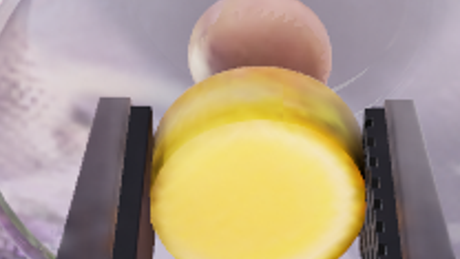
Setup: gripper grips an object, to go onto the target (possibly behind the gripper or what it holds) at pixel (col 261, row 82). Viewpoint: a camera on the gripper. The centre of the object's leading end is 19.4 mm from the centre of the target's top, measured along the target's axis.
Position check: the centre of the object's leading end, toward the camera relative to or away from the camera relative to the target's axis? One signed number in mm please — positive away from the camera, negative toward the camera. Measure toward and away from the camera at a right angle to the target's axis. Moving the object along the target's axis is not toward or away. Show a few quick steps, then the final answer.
Leading end at [258, 151], target at [261, 82]
Gap along the axis ≈ 19.4 mm
Pushed straight on, it lands at [261, 80]
Its miss has a component of 1.6 px toward the camera
Scale that way ≈ 5.01 px/mm
Offset = 1.6 / 5.01 = 0.3 mm
Final answer: -0.3
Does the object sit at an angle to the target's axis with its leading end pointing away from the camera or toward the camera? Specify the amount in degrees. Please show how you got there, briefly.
Leading end at [258, 151]
10 mm back along its center line: [257, 190]
If it were straight, that would be at [257, 193]
The difference has a component of 2.5 px toward the camera
At about 5.28 px/mm, that's 2.5 / 5.28 = 0.5 mm
Its back end leans asin(0.5 / 10) = 3° that way, so its leading end points away from the camera
Final answer: away, 3 degrees
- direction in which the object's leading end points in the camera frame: [-0.06, -0.58, 0.81]
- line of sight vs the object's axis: 35 degrees
